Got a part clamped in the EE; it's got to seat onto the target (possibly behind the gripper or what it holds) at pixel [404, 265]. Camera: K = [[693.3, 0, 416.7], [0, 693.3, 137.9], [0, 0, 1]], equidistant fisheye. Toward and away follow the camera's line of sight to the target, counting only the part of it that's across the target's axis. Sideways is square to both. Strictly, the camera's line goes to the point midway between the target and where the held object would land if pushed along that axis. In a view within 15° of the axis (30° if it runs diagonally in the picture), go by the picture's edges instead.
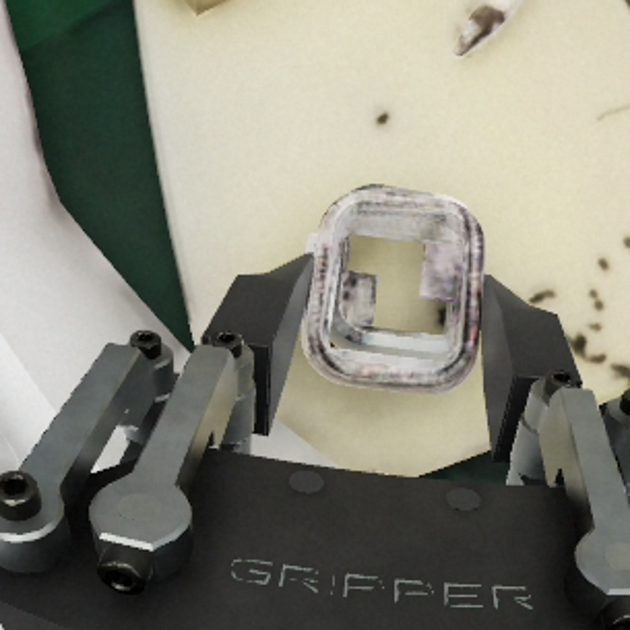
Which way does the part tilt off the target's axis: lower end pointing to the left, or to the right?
Right

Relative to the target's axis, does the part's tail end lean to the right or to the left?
Left

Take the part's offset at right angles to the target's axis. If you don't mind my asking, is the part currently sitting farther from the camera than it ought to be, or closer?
closer

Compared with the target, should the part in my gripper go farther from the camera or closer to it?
It should go farther from the camera.

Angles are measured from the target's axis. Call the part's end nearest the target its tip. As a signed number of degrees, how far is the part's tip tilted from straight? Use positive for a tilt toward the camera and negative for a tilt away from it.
-4°
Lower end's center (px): [394, 296]
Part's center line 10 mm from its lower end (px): [397, 284]
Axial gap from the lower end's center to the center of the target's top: 10 mm
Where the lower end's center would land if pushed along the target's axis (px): [387, 306]
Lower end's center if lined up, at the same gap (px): [412, 253]
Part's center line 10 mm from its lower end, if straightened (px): [402, 284]
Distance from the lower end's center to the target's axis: 13 mm
